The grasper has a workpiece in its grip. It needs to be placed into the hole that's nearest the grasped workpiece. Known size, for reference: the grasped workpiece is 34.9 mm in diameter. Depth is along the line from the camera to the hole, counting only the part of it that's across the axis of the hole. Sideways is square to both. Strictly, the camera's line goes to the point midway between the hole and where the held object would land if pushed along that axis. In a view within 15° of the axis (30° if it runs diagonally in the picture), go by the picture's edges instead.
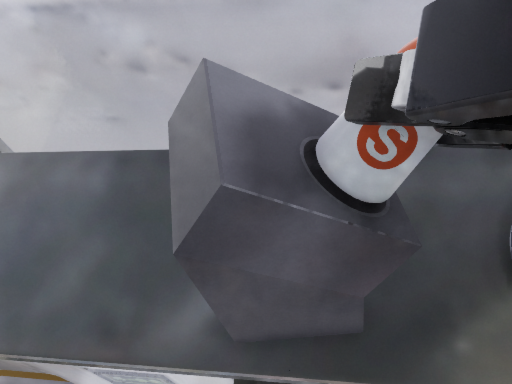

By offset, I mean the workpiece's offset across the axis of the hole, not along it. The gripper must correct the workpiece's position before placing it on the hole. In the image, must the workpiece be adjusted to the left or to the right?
To the left
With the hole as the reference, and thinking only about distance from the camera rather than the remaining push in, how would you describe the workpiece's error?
Further from the camera than the target
